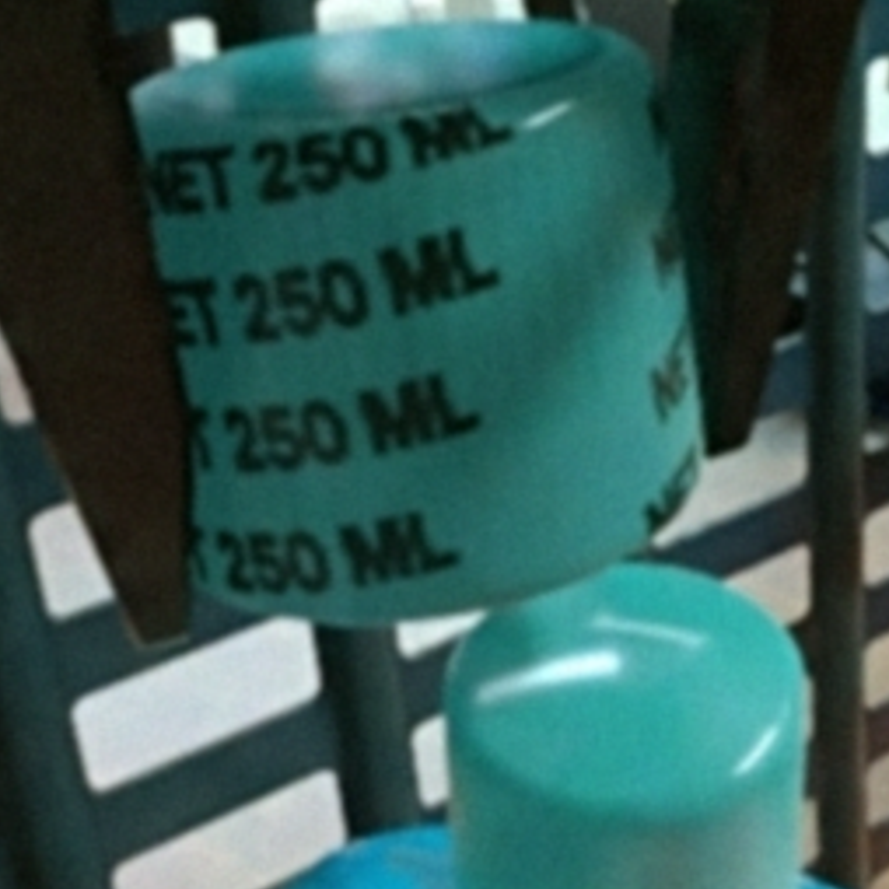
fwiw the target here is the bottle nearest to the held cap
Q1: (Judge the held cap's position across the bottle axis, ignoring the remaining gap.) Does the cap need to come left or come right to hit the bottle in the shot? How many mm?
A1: Right, 11 mm
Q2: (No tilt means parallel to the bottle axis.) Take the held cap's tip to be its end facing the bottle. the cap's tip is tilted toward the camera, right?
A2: yes
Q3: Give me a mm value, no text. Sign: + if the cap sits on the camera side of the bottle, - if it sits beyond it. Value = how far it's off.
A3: -2
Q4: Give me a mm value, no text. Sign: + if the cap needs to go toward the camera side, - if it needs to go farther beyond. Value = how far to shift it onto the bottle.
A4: 2
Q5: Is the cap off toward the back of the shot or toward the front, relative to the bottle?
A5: Toward the back
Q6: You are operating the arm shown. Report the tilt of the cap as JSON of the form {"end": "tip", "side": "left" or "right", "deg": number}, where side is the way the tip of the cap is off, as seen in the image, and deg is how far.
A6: {"end": "tip", "side": "right", "deg": 4}
